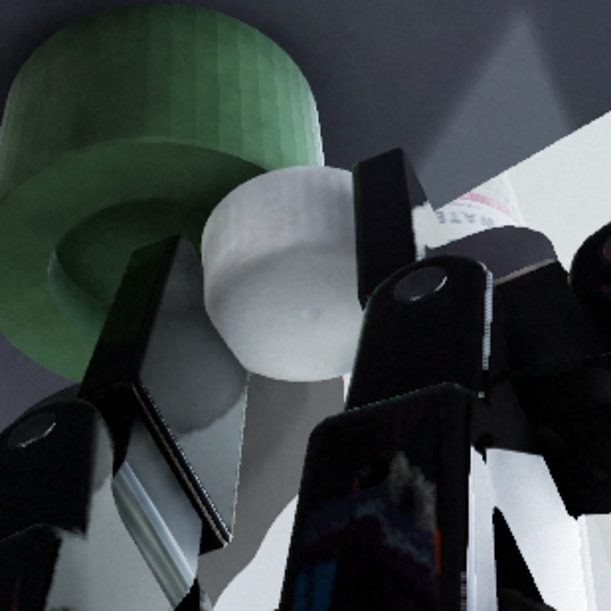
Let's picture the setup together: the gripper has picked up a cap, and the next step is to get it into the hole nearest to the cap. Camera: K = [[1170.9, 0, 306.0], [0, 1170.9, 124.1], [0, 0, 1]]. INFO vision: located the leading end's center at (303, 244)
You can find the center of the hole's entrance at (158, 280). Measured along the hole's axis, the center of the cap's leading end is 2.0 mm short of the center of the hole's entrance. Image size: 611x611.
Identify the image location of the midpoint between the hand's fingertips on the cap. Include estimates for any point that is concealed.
(297, 260)

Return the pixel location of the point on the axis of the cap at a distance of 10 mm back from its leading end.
(309, 299)

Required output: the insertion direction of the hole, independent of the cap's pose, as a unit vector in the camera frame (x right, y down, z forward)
[-0.07, -0.61, 0.79]

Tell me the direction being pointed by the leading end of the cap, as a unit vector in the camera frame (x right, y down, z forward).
[-0.08, -0.61, 0.79]

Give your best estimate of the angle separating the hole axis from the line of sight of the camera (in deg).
45.3 deg

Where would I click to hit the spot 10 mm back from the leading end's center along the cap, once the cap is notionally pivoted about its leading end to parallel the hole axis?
(309, 299)

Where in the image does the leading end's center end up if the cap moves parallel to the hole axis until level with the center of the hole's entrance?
(302, 234)

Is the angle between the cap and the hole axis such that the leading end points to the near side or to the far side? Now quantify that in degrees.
Far side, 0.2 deg

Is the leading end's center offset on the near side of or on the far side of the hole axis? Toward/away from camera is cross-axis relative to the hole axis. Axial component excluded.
Near side

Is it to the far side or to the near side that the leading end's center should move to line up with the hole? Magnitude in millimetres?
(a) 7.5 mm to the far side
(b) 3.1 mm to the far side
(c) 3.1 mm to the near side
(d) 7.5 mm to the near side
a
